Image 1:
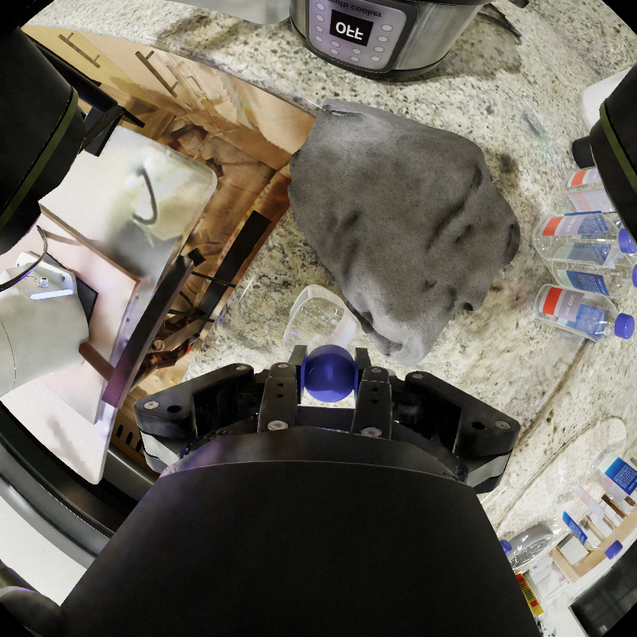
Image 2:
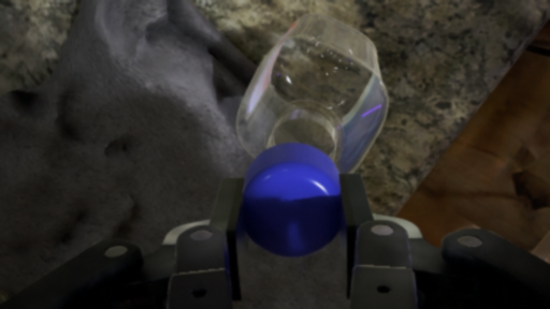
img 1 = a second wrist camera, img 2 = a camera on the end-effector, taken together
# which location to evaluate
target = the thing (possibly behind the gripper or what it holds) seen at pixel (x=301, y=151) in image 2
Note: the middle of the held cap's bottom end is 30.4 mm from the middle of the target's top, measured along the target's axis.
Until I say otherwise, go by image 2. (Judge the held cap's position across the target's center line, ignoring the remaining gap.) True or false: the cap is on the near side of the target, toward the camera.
False
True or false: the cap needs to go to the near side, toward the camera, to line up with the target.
True
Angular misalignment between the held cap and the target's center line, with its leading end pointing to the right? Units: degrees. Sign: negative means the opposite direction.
-4.5
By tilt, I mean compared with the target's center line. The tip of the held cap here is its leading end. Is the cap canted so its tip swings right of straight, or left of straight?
Left
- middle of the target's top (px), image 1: (326, 354)
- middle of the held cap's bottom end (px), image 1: (329, 368)
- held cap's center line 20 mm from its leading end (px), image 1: (329, 381)
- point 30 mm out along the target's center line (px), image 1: (329, 370)
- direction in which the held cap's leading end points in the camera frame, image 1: [0.05, -0.20, 0.98]
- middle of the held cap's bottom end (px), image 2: (292, 188)
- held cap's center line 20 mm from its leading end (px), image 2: (291, 216)
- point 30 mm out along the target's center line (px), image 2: (293, 183)
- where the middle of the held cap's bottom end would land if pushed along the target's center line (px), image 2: (300, 155)
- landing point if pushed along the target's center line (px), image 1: (326, 352)
